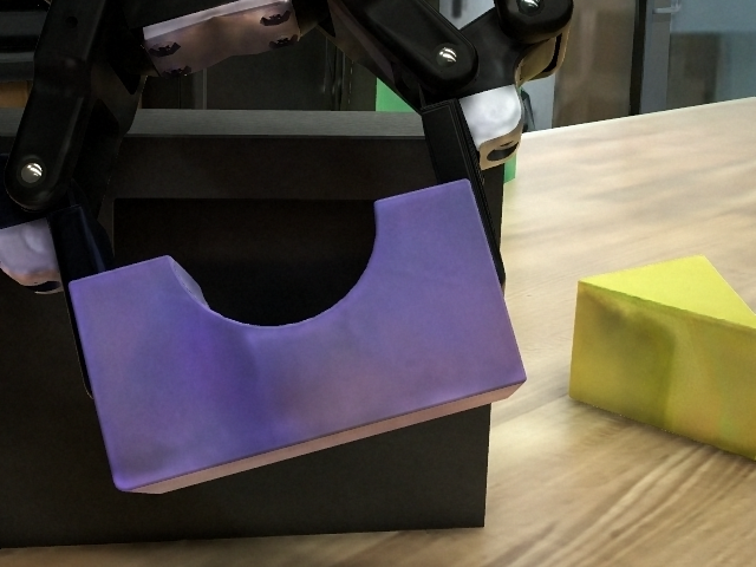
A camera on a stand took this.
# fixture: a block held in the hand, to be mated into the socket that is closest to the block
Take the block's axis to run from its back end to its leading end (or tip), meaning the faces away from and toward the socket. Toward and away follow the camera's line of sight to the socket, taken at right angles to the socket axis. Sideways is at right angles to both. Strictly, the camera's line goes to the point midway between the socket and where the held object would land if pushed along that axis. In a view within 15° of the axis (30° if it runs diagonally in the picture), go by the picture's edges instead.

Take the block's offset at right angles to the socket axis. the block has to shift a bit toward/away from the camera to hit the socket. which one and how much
toward, 3.7 mm

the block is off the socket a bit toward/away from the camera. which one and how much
away, 3.7 mm

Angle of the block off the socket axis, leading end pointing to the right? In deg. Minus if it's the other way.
2

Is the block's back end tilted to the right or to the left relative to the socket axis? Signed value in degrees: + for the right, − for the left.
-2

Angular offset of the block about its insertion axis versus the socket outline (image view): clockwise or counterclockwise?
counterclockwise

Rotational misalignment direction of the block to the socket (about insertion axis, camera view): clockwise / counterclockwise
counterclockwise

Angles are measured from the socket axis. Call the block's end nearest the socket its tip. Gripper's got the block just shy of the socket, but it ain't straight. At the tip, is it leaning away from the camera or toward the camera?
Away
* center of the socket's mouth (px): [277, 281]
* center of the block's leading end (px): [307, 353]
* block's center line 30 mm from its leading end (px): [294, 336]
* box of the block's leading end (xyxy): [107, 214, 511, 496]
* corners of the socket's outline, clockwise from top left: [111, 197], [439, 197], [432, 359], [113, 366]
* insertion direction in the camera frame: [-0.17, -0.25, 0.95]
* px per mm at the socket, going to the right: 4.2
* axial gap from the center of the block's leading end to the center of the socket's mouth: 46.2 mm
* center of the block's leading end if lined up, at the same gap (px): [300, 337]
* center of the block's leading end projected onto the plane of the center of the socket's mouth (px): [283, 295]
